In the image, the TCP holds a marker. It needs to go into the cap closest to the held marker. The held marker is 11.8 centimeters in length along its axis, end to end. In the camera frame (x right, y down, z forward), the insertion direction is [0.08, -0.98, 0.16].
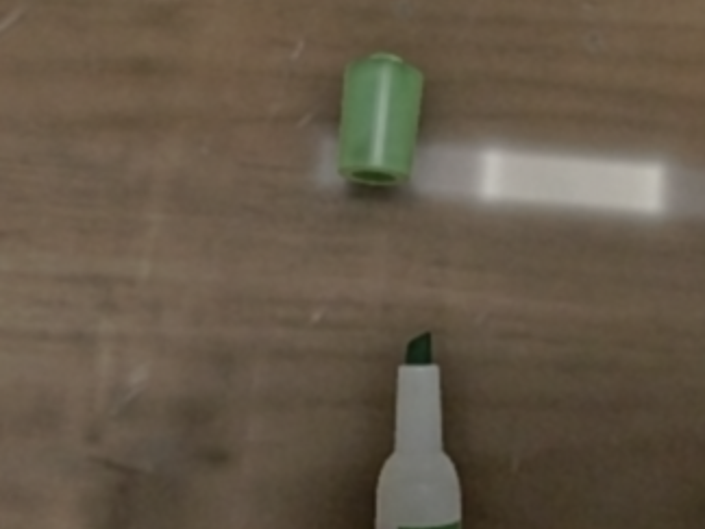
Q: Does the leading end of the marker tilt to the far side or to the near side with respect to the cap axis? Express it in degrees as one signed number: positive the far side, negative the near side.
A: 0
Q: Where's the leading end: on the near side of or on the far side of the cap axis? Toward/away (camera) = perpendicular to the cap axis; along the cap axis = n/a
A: Near side
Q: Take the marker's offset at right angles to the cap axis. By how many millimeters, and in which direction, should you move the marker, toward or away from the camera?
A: 5.5 mm away from the camera
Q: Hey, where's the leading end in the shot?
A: (422,331)
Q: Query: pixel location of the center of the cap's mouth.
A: (373,176)
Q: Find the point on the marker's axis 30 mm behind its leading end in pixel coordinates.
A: (422,489)
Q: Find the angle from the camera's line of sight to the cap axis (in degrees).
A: 77°
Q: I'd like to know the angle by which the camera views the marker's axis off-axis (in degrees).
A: 89°
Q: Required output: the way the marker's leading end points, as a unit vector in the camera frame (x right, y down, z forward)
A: [-0.01, -0.99, 0.16]
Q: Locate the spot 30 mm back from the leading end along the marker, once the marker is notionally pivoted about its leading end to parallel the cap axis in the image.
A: (408,489)
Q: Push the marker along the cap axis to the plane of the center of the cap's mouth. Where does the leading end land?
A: (436,176)
